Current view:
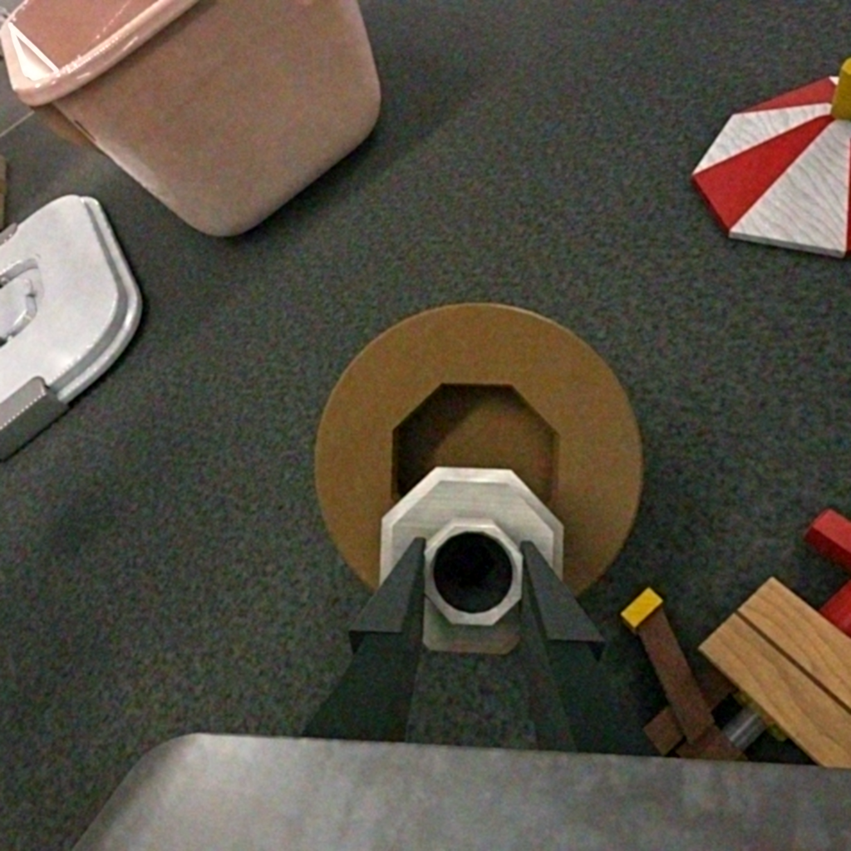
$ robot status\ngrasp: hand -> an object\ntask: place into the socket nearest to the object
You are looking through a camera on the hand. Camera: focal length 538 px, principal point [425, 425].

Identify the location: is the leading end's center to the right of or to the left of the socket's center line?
Left
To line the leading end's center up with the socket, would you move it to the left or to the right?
Right
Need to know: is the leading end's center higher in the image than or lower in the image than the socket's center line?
Lower
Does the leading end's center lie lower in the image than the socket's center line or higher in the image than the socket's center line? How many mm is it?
Lower, 22 mm
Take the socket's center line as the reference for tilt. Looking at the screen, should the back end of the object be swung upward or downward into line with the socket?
downward
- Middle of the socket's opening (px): [473, 466]
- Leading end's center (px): [470, 555]
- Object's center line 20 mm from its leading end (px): [472, 572]
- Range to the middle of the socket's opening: 16.4 cm
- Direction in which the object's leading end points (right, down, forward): [0.05, 0.05, 1.00]
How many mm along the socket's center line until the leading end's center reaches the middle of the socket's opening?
Hard to tell from nearly end-on: roughly 7 to 25 mm. A side view would help.
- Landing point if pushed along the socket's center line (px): [471, 538]
